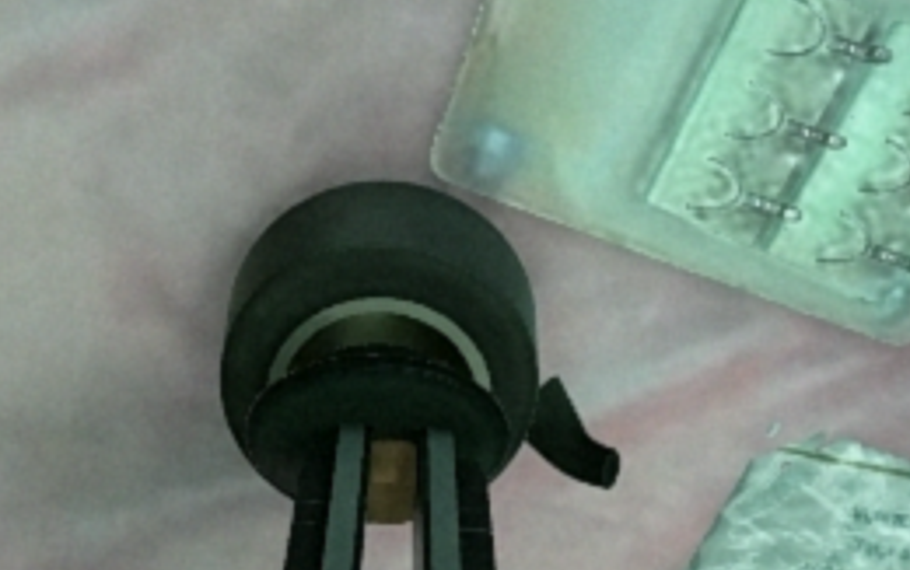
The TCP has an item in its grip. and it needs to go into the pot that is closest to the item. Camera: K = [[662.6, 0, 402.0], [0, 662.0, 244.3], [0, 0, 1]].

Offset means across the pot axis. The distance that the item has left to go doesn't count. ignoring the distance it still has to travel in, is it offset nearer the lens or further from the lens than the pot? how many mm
nearer the lens, 6.6 mm
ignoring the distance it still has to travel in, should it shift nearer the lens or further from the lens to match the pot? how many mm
further from the lens, 6.6 mm
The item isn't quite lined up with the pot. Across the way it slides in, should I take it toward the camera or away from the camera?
away
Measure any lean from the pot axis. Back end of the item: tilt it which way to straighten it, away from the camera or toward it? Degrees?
Toward the camera, 24°
